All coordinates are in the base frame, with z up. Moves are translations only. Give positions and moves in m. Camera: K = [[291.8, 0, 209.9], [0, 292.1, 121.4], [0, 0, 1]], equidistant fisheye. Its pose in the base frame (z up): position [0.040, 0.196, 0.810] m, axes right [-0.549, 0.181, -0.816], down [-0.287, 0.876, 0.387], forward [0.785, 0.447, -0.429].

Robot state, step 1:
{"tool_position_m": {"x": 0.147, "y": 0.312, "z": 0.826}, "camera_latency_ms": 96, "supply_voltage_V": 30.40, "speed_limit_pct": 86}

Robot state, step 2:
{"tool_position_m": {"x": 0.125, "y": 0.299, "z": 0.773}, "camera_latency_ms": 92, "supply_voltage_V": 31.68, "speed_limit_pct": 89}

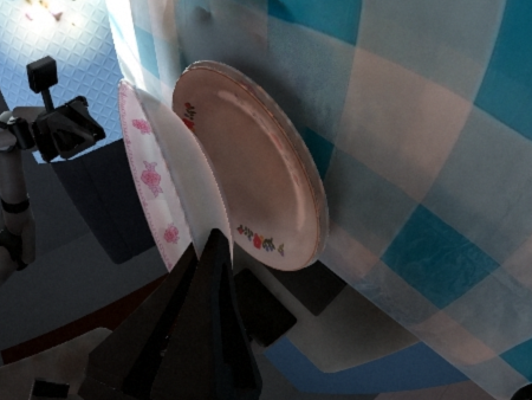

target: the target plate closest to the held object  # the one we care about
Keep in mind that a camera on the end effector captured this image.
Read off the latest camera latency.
92 ms

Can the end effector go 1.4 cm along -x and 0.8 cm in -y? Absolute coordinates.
{"x": 0.111, "y": 0.291, "z": 0.773}
